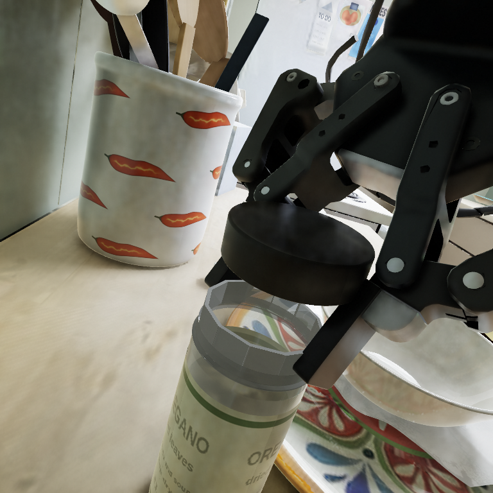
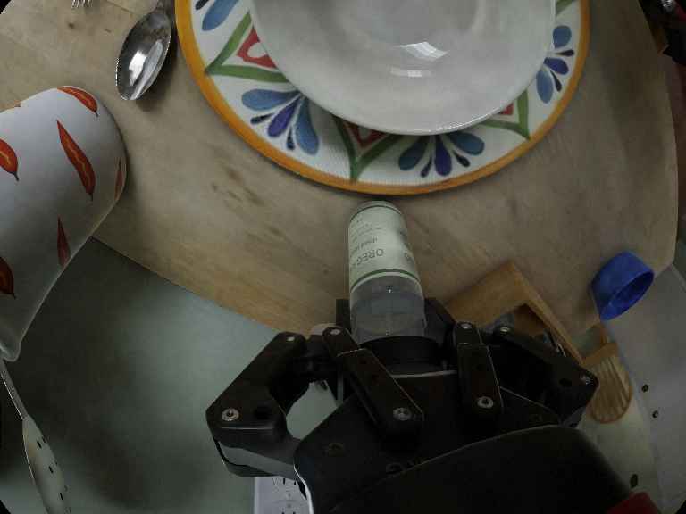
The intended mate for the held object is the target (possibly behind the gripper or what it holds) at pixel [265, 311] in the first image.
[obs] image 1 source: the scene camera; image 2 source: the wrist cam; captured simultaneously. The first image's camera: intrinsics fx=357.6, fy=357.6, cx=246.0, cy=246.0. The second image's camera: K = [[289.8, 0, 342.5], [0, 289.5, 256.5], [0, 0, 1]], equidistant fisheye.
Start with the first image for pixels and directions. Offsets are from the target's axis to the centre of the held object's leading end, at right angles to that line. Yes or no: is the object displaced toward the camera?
No

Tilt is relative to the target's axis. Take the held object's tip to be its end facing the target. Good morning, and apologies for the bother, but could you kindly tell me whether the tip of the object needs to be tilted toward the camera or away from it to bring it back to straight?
Toward

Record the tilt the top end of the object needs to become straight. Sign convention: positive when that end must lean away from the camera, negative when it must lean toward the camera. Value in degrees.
4°

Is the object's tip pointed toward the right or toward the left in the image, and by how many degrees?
Toward the right, 3°

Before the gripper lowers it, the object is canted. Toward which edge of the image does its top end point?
Left

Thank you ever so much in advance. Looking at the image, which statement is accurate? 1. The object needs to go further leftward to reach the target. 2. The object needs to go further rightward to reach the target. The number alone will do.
1
